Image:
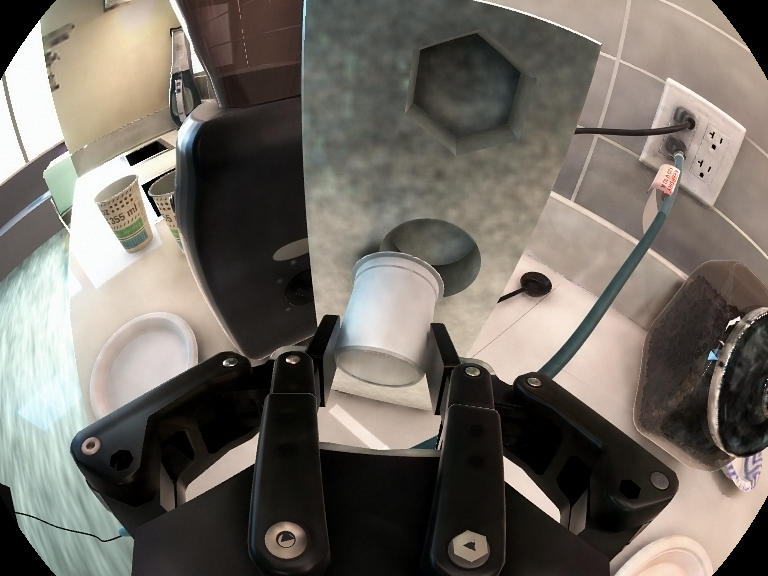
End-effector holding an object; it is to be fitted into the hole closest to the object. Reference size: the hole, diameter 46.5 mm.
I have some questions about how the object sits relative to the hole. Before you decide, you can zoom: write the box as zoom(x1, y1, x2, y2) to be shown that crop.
zoom(280, 140, 580, 440)
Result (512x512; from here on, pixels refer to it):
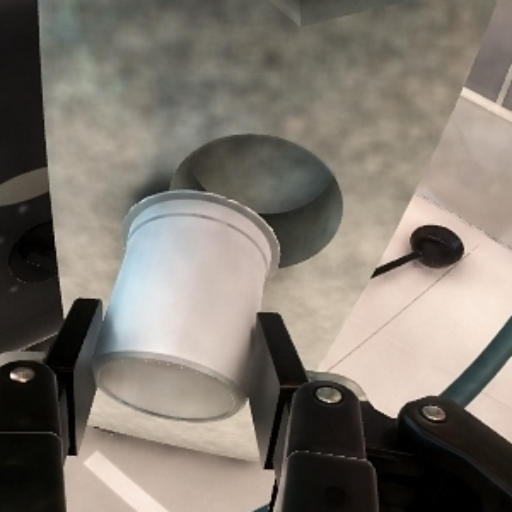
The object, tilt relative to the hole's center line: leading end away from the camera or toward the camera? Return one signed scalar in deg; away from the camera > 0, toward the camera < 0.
-6
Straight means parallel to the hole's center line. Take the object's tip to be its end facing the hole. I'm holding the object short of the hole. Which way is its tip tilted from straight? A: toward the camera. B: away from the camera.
A
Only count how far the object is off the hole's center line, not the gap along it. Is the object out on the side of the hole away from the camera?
Yes
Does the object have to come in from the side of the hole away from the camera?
Yes
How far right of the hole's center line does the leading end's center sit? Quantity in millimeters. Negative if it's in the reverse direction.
-13
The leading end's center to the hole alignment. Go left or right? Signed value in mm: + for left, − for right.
-13
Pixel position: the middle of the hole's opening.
(255, 209)
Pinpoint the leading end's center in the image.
(200, 245)
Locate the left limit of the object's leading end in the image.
(122, 230)
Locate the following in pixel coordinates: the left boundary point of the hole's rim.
(169, 192)
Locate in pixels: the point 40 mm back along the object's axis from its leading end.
(170, 372)
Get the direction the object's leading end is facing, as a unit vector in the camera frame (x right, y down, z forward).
[0.20, -0.77, 0.61]
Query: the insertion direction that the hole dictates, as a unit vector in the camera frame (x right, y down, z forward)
[0.20, -0.70, 0.69]
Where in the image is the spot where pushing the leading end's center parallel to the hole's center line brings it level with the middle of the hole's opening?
(200, 241)
